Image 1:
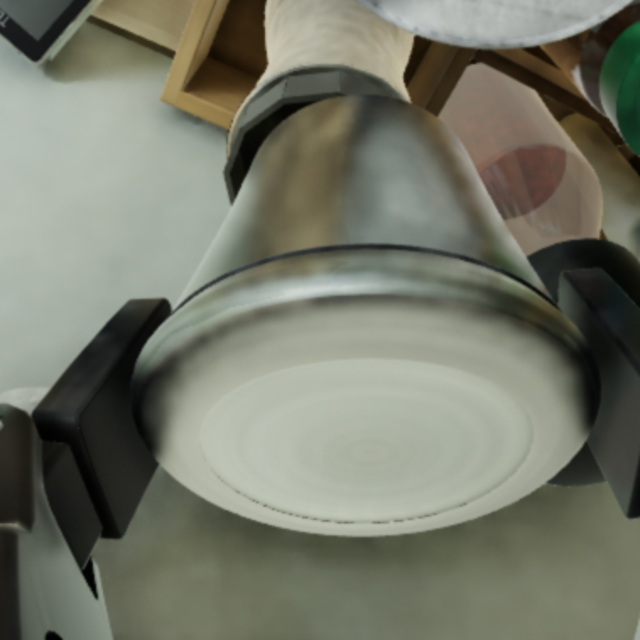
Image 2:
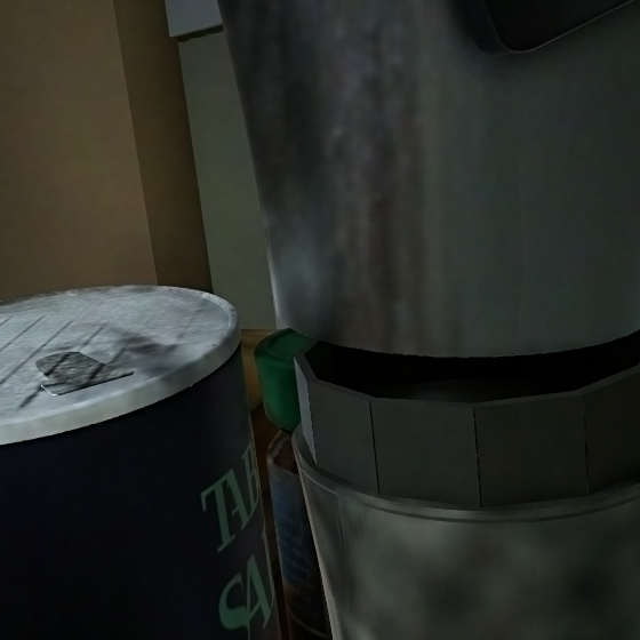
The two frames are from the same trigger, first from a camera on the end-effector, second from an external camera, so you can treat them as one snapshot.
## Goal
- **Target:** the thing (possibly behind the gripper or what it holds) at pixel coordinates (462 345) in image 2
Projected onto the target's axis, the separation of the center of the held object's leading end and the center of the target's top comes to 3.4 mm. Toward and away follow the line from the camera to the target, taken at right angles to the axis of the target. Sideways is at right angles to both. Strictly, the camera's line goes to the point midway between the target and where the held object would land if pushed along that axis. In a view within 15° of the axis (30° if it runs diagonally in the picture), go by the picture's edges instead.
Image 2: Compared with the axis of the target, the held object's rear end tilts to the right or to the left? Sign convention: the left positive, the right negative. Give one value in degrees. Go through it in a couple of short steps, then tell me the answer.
Leading end at (449, 305)
30 mm back along its center line: (450, 88)
If it were straight, that would be at (433, 91)
The difference has a component of 17.3 px to the right
At about 8.27 px/mm, that's 17.3 / 8.27 = 2.1 mm
Its rear end leans asin(2.1 / 30) = 4° that way, so its leading end points to the left
Answer: -4

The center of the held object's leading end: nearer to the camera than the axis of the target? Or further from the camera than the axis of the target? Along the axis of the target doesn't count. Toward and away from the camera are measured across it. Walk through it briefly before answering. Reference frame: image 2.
Image 2: leading end at (449, 305), target at (462, 345)
Image 1: leading end at (362, 196), target at (324, 186)
Let g be the gap along the axis, d the offset away from image 2's camera, and s the offset to the right in image 2
s ≈ -1.1 mm
In image 2 it looks 5.8 mm out along the axis: 0.95 g + 0.32 d = 5.8
In image 1 it looks 8.1 mm across the axis (right is positive): 1.0 d - 0.08 s = 8.1
Solving: g = 3.4 mm, d = 8.0 mm
Answer: further

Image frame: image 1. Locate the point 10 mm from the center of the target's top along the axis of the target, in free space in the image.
(322, 212)

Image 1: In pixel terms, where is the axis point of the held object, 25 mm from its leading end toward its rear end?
(363, 278)

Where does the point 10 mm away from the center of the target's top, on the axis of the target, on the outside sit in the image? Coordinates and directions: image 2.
(456, 273)

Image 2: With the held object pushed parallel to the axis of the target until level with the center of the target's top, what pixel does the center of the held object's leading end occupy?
(451, 328)

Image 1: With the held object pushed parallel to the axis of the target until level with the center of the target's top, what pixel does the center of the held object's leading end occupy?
(361, 188)

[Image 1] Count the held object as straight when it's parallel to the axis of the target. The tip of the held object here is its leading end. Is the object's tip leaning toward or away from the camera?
It's leaning toward the camera.
